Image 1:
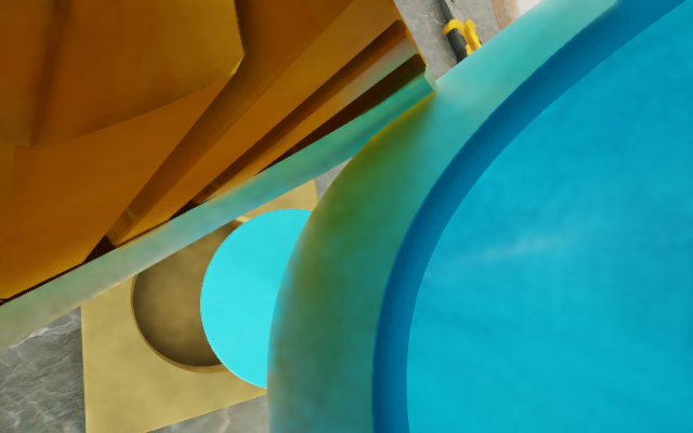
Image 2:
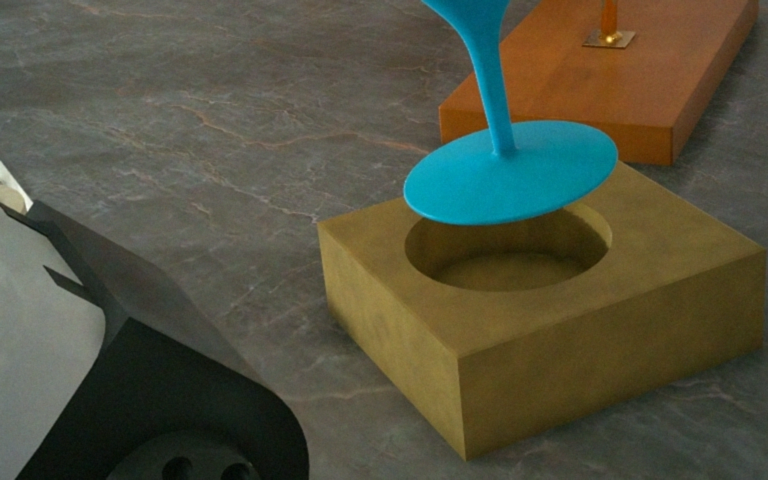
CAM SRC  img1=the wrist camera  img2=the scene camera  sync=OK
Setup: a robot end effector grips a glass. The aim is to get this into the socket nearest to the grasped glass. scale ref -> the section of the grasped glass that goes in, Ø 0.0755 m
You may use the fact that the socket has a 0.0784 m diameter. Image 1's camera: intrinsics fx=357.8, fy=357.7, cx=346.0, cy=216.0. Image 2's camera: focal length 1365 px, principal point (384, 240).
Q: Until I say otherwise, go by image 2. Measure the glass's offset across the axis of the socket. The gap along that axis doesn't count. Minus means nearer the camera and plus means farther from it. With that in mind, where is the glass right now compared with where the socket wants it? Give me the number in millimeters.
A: -24.5 mm

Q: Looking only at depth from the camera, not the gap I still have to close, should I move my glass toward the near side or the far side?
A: Toward the far side.

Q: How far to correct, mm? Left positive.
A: 2.3 mm

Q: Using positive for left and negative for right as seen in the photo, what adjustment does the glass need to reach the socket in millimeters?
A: +2.3 mm

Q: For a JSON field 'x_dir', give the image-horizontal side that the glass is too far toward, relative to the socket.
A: right

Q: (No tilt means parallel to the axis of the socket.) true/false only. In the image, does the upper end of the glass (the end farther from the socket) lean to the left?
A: true

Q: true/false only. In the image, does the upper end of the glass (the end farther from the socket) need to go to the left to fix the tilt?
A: false

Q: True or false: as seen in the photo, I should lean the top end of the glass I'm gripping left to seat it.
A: False
